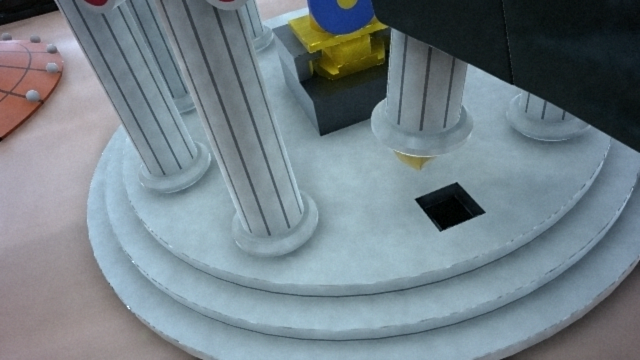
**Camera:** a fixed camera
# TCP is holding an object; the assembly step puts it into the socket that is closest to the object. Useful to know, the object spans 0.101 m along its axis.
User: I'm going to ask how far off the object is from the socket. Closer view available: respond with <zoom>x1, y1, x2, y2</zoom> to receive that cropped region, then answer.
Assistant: <zoom>240, 10, 530, 300</zoom>
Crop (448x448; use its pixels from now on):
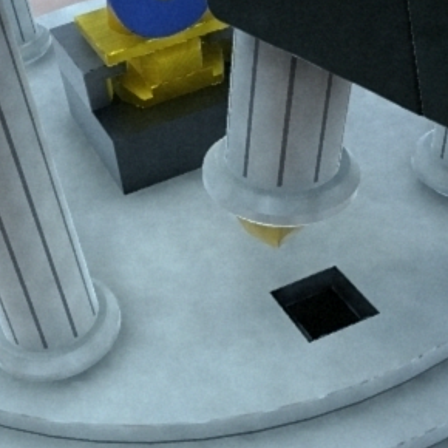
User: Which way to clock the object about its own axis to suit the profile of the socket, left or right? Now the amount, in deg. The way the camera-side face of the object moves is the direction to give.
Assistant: left, 23°
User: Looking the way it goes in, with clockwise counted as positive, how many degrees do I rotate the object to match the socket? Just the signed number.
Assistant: +23
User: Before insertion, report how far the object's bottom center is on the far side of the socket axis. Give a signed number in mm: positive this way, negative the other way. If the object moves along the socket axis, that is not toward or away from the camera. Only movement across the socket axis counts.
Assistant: 4.0
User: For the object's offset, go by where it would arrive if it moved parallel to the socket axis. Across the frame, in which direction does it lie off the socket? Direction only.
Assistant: left
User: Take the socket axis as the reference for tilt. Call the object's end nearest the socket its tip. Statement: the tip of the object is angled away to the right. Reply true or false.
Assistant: false
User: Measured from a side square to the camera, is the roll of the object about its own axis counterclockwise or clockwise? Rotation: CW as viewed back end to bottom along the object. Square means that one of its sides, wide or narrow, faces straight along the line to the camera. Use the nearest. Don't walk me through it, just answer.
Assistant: clockwise
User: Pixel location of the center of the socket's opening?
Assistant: (322, 302)
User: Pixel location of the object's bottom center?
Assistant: (273, 232)
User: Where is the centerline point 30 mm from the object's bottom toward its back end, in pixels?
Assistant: (289, 90)
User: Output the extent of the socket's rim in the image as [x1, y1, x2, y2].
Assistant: [272, 267, 377, 340]
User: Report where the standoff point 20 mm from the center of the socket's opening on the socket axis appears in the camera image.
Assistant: (324, 224)
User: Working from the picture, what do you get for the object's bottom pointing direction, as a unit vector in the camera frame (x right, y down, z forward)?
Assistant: [0.05, 0.73, 0.68]
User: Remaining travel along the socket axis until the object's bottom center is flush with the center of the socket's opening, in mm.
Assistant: 14.8 mm
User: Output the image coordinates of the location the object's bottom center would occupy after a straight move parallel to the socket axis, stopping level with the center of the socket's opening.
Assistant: (275, 287)
